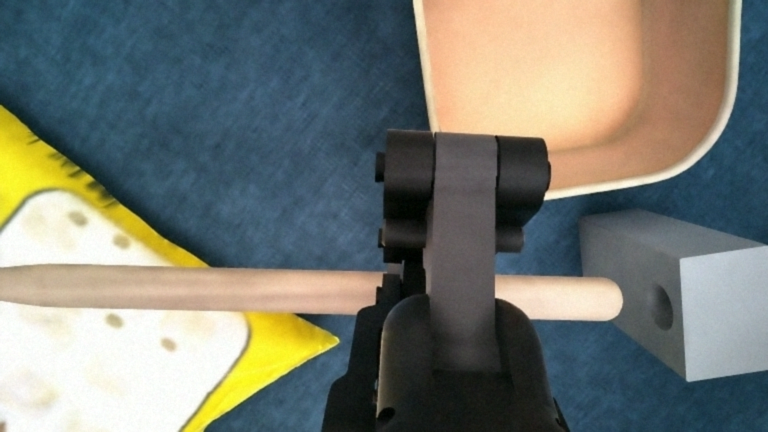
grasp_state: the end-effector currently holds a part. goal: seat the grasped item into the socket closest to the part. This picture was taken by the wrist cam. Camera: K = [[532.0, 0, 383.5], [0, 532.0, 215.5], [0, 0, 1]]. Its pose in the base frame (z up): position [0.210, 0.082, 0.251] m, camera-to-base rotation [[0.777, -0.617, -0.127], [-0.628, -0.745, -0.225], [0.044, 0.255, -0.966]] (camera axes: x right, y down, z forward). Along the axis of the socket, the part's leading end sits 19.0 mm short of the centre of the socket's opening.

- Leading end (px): [617, 299]
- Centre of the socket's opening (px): [659, 306]
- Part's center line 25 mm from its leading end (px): [547, 297]
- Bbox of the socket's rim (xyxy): [647, 283, 673, 330]
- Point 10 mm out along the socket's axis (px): [633, 310]
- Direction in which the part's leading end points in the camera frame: [1.00, 0.04, 0.07]
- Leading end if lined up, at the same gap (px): [608, 314]
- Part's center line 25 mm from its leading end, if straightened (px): [546, 309]
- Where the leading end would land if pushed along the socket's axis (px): [670, 291]

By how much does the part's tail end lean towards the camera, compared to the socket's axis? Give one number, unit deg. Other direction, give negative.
5.8

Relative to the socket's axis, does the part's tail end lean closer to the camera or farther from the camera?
Closer

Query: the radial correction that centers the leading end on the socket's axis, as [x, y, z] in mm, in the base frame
[-4.7, -7.8, -7.1]

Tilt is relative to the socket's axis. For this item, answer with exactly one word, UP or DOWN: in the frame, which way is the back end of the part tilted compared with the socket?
UP

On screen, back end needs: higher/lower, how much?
Lower, 9.3°

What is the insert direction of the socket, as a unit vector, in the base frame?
[0.86, -0.51, 0.00]

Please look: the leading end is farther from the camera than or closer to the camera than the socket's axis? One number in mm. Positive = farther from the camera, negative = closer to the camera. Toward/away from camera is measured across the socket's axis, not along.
-10.5
